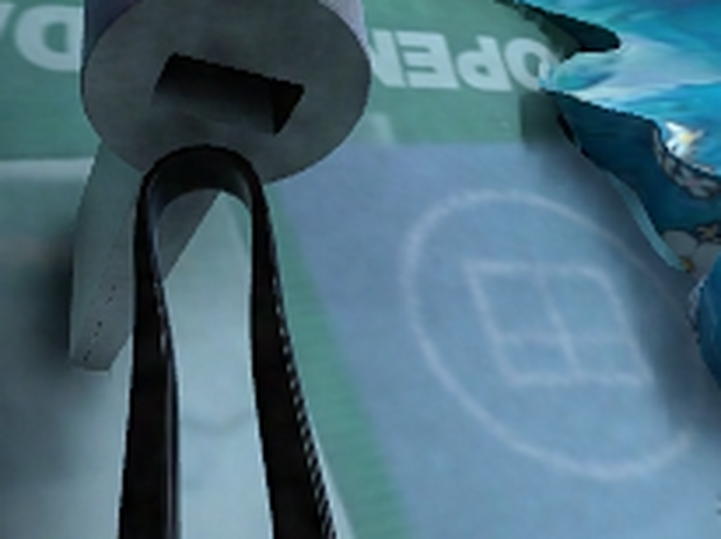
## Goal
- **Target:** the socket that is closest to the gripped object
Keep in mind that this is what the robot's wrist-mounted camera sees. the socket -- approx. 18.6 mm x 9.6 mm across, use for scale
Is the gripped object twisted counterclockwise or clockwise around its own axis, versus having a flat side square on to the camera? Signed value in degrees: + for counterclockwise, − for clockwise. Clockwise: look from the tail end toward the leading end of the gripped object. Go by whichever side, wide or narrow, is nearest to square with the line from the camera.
3
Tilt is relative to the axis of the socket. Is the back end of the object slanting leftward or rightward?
It slants rightward.
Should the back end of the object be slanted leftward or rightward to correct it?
It should be slanted leftward.
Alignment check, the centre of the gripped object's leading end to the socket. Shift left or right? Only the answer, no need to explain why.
right
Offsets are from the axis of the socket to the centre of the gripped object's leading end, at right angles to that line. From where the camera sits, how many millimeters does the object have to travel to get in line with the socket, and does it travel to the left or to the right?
4.2 mm, to the right
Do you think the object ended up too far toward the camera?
No
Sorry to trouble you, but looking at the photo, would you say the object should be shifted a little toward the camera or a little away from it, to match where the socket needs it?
toward
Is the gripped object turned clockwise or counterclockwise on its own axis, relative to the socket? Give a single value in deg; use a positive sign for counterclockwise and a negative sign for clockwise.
25
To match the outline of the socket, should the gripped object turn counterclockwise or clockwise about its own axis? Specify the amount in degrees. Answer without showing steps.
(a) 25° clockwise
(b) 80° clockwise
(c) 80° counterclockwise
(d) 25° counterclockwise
a
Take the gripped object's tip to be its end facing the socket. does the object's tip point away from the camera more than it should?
no
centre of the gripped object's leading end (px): (198, 162)
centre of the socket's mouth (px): (226, 96)
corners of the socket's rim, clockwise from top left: (169, 51), (307, 86), (278, 136), (147, 105)
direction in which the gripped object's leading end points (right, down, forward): [-0.07, -0.85, 0.53]
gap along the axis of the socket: 2.9 mm
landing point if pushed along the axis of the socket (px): (198, 147)
